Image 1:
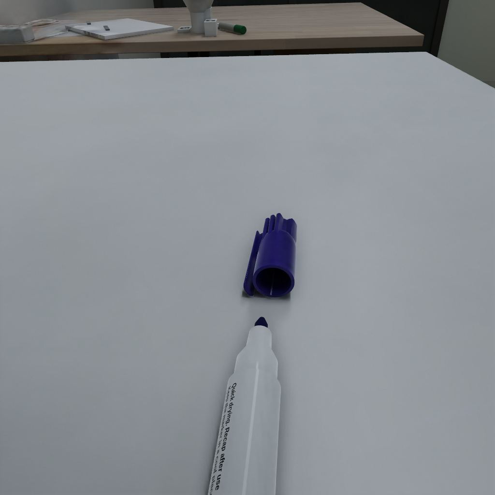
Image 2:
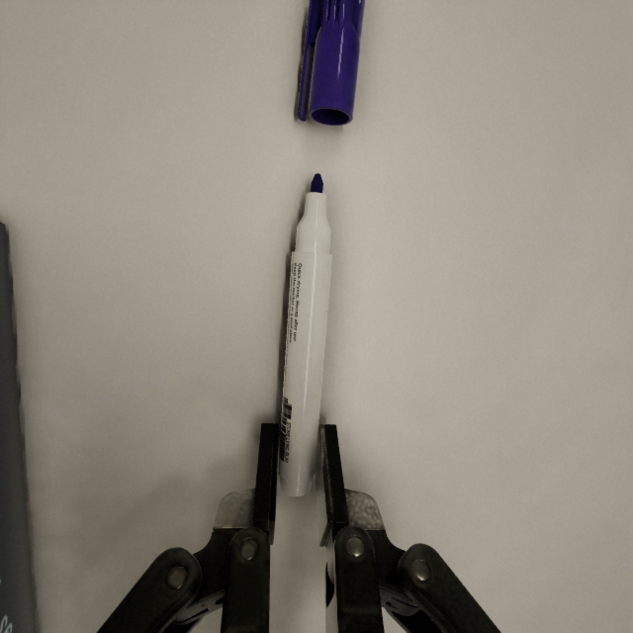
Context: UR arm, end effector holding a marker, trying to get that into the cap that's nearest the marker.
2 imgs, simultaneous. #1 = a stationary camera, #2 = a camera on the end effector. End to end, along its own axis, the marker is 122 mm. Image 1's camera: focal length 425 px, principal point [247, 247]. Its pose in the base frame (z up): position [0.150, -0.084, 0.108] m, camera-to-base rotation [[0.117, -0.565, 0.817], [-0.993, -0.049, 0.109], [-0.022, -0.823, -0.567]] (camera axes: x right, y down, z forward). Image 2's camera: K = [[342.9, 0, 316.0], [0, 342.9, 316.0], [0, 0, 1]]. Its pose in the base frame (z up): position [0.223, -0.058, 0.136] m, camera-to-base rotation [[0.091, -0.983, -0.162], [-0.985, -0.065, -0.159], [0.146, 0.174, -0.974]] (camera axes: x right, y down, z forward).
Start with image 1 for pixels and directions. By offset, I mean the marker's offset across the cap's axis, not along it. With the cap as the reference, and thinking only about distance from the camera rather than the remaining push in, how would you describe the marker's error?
Further from the camera than the target

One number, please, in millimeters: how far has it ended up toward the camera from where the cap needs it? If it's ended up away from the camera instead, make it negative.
-0.9 mm

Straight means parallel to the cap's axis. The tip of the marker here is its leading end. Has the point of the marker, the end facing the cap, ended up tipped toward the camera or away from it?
Away from it

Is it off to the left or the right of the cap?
left

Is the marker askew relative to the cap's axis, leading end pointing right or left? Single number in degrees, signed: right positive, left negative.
-1

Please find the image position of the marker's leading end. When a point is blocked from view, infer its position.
[262, 318]

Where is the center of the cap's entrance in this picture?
[273, 281]

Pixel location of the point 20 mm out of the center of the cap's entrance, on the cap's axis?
[268, 319]

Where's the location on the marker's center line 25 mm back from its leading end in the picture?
[255, 376]

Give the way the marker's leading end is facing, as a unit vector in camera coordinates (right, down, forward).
[0.11, -0.54, 0.84]

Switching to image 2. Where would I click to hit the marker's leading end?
[318, 172]

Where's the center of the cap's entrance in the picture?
[330, 117]

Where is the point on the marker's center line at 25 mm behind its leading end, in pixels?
[312, 243]

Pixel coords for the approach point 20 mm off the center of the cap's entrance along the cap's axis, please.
[324, 177]

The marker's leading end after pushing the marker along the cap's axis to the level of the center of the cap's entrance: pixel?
[323, 116]

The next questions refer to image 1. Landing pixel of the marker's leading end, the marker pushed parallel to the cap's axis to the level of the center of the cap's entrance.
[267, 282]

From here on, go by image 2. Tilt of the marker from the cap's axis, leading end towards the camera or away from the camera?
away

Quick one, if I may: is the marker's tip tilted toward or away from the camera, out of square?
Away

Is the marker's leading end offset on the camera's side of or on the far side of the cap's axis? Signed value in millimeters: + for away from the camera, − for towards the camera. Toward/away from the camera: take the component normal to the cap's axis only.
0.3
